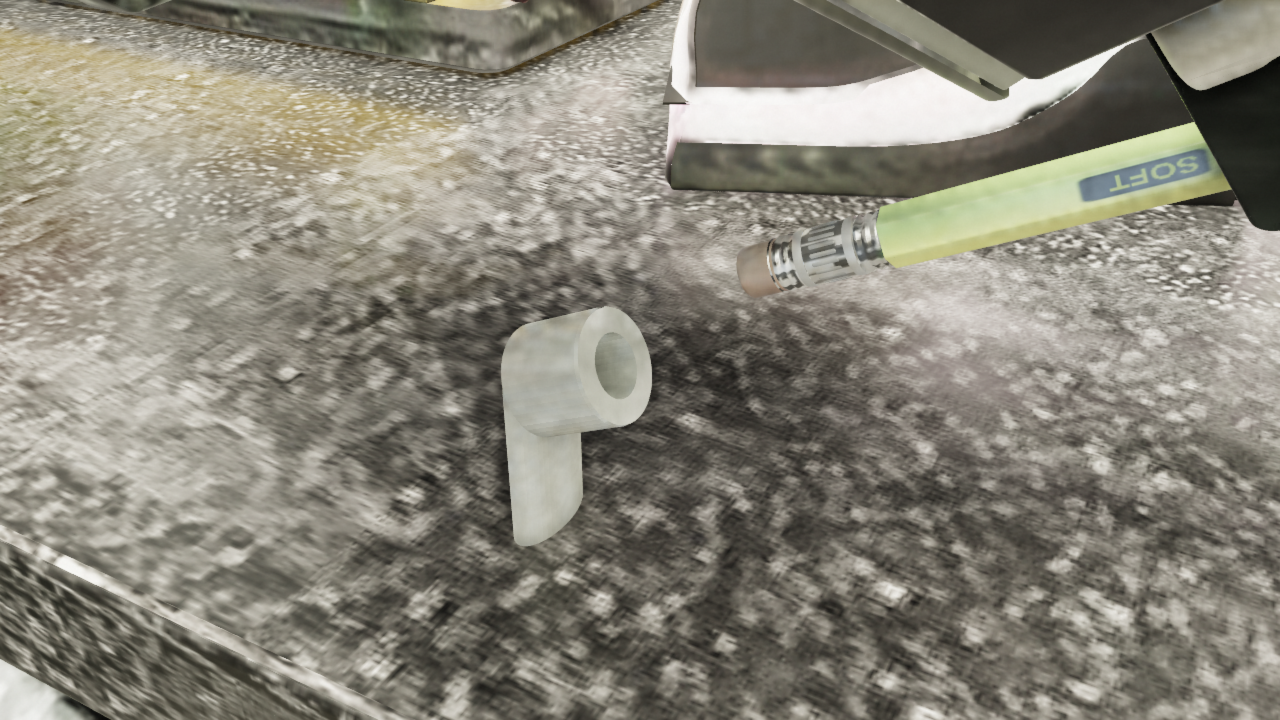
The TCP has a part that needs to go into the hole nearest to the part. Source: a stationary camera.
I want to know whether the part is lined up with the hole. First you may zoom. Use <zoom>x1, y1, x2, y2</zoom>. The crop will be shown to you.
<zoom>510, 20, 1090, 600</zoom>
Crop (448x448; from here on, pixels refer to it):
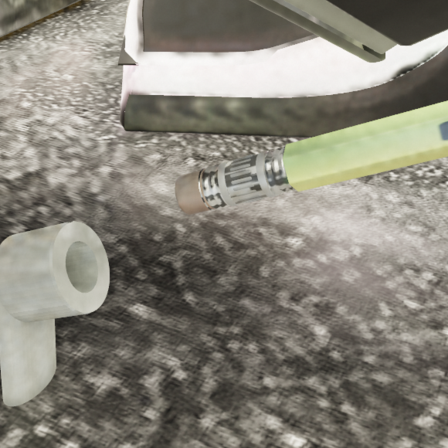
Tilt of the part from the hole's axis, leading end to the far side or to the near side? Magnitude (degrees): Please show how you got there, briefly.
If it were straight, the part would be seen about 61° from end-on
It's seen about 64° from end-on
Its rear end leans 64 - 61 = 3° to the far side, so its leading end points to the near side
Answer: near side, 3 degrees
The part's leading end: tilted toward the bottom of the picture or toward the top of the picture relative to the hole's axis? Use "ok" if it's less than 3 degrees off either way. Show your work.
Leading end at (183, 195)
30 mm back along its center line: (359, 151)
If it were straight, that would be at (357, 155)
The difference has a component of 4.1 px toward the top of the picture
At about 6.75 px/mm, that's 4.1 / 6.75 = 0.6 mm
Its rear end leans asin(0.6 / 30) = 1° that way, so its leading end points toward the bottom of the picture
Answer: ok
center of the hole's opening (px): (82, 267)
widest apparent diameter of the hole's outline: 52 px
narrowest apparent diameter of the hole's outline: 31 px
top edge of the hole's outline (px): (76, 241)
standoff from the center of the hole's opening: 23.9 mm
